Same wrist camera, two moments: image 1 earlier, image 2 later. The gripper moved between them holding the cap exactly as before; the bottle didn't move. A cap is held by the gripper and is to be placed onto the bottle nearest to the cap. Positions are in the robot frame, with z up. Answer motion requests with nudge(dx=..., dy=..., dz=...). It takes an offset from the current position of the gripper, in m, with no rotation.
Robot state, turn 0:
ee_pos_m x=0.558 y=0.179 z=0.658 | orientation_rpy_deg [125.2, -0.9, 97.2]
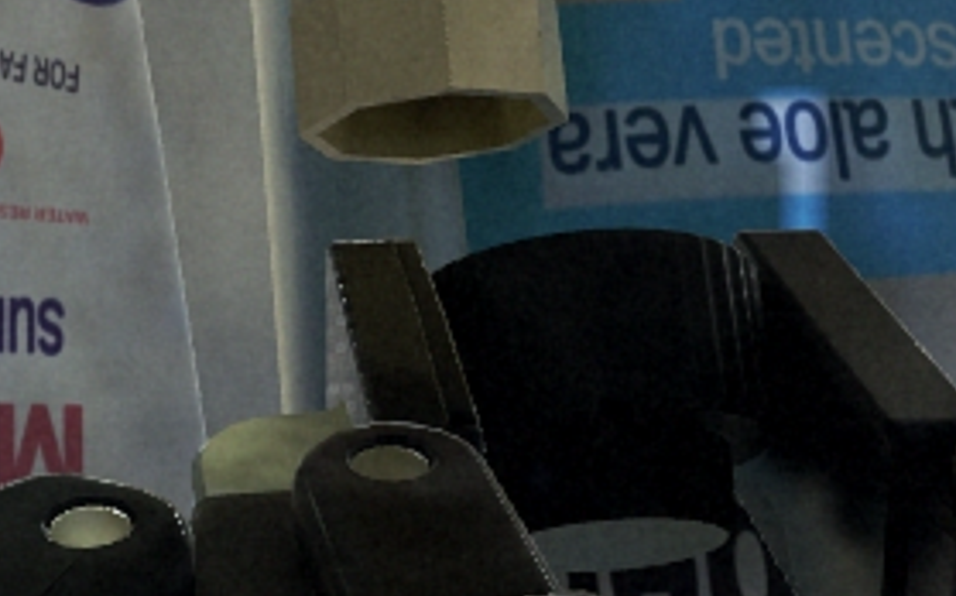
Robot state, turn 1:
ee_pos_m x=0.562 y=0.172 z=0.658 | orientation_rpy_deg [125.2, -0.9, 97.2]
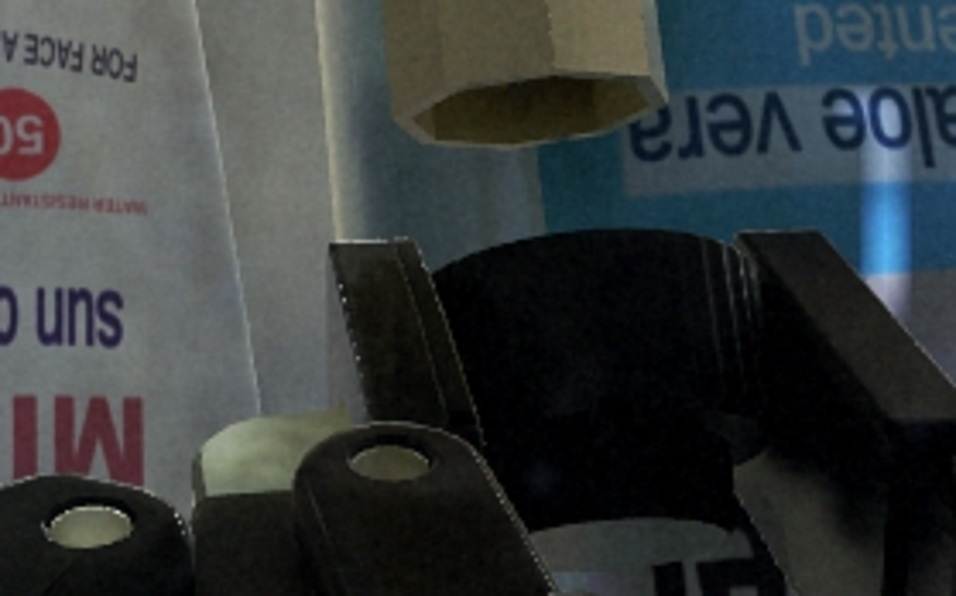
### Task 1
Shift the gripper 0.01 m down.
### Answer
nudge(dx=0.000, dy=0.000, dz=-0.010)

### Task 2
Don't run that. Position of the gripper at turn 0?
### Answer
x=0.558 y=0.179 z=0.658
